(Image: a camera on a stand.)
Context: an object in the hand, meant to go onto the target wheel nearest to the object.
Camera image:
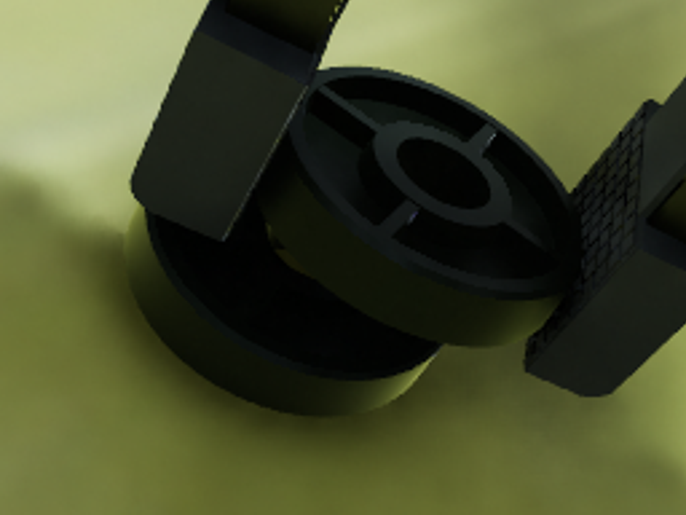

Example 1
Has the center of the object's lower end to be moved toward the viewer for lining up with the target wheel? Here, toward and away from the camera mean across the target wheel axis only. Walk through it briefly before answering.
Bottom at (410,228), target wheel at (315,241)
Gap along the axis ≈ 5.3 mm
Pushed straight on, it lands at (382,267)
Its miss has a component of 13.4 px away from the viewer
Scale that way ≈ 8.11 px/mm
Offset = 13.4 / 8.11 = 1.7 mm
Final answer: yes

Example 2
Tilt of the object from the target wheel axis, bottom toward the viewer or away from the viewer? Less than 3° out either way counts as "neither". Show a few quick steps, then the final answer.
If it were straight, the object would be seen about 50° from end-on
It's seen about 57° from end-on
Its top leans 57 - 50 = 7° away from the viewer, so its bottom points toward the viewer
Final answer: toward

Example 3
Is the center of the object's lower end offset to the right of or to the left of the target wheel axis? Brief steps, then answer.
Bottom at (410,228), target wheel at (315,241)
Gap along the axis ≈ 5.3 mm
Pushed straight on, it lands at (382,267)
Its miss has a component of 70.0 px to the right
Scale that way ≈ 12.3 px/mm
Offset = 70.0 / 12.3 = 5.7 mm
Final answer: right

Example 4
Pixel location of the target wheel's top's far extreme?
(375,159)

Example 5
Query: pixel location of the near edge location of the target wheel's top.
(242,343)

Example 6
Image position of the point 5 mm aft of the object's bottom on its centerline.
(438,183)

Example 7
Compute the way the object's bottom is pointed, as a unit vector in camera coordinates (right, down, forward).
[-0.54, 0.69, 0.49]

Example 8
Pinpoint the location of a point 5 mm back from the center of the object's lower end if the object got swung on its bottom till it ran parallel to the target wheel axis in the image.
(438,188)

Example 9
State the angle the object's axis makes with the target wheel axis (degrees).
7
